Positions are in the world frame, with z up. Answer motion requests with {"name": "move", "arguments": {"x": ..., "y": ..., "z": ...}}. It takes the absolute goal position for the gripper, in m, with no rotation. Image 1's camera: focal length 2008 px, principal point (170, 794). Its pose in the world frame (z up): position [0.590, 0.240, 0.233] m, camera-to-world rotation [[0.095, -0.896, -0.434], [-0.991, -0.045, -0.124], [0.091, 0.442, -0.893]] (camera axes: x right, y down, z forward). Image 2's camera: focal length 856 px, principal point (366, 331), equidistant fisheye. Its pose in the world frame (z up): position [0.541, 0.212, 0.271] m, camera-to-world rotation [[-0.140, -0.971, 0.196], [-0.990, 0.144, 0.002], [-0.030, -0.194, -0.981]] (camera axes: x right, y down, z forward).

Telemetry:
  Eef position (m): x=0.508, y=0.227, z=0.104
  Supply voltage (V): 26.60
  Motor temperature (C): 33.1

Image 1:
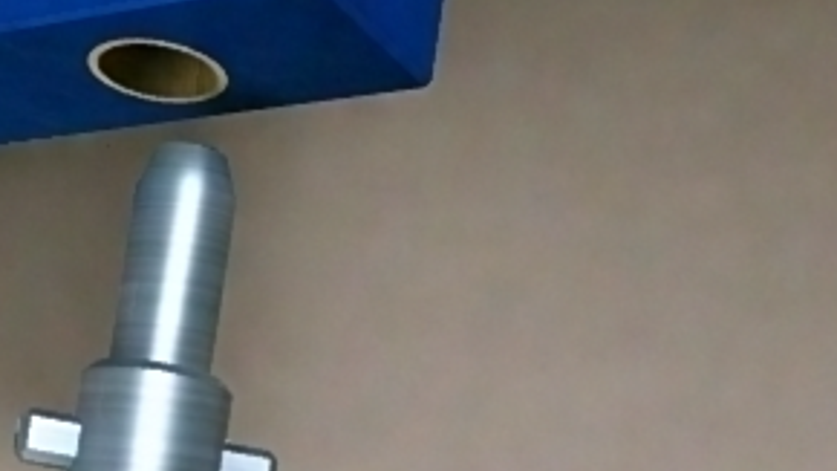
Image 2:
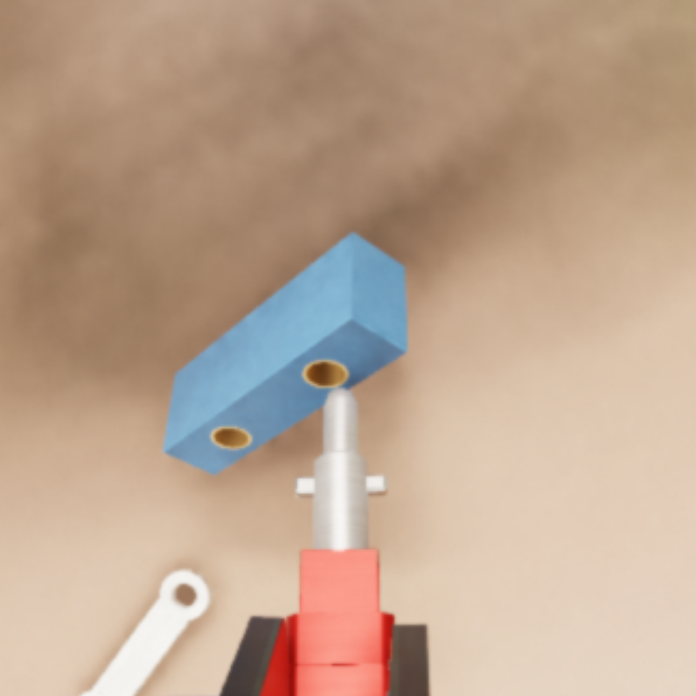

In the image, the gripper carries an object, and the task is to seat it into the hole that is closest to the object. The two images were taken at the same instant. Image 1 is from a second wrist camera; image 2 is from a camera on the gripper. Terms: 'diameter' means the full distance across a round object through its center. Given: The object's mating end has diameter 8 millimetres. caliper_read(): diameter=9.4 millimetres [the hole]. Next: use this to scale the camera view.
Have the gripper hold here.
{"name": "move", "arguments": {"x": 0.508, "y": 0.227, "z": 0.104}}

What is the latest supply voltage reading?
26.60 V

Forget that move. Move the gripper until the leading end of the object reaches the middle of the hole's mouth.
{"name": "move", "arguments": {"x": 0.513, "y": 0.230, "z": 0.102}}
